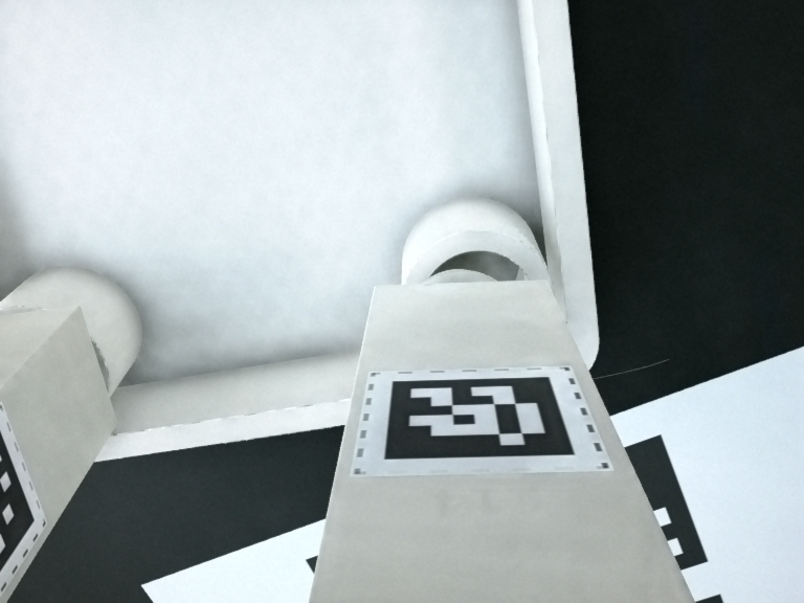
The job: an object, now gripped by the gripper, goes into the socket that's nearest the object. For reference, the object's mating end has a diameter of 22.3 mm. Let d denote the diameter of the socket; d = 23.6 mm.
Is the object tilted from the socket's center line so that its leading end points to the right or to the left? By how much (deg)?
0 degrees

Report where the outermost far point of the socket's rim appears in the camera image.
(484, 355)

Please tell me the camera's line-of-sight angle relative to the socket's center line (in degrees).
24

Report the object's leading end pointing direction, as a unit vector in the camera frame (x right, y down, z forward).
[0.03, -0.32, 0.95]

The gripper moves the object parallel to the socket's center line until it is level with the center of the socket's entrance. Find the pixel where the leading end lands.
(456, 305)

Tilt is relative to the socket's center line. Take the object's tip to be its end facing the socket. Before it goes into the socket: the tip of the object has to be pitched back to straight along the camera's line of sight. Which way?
Toward the lens

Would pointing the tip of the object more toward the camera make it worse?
No

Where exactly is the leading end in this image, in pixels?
(457, 313)

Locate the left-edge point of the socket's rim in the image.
(420, 313)

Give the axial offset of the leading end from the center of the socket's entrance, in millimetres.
4.3

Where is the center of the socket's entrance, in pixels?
(477, 304)

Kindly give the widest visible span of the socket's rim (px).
113

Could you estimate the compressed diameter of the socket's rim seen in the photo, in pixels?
103

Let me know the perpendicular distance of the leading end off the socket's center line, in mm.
4.4
